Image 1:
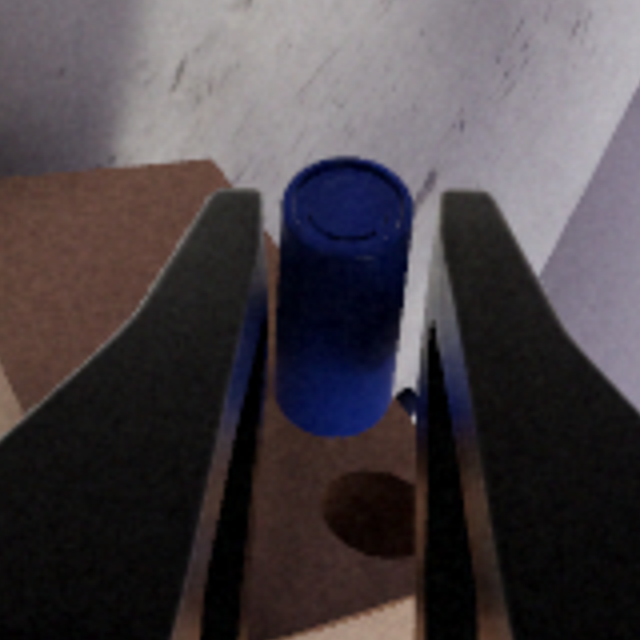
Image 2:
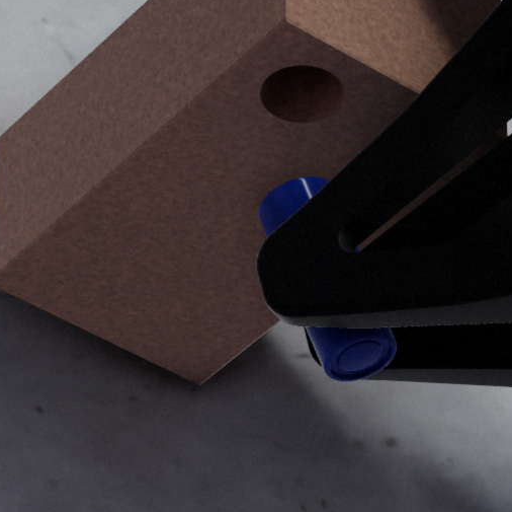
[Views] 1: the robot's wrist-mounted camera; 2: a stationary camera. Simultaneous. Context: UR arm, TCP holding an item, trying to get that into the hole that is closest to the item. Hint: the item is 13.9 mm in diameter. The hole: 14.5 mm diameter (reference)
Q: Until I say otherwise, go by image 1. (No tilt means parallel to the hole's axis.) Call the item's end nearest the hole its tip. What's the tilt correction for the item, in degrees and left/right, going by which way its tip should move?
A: 6° left
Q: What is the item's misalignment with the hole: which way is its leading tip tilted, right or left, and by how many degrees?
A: Right, 6 degrees
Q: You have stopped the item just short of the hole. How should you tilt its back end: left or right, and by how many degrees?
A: Right, 6°
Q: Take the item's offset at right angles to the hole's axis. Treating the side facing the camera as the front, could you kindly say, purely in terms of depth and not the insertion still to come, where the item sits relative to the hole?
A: Behind it
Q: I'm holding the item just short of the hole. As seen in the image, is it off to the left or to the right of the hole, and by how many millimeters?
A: To the left, 10 mm
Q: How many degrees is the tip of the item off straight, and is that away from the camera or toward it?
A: 18°, away from the camera
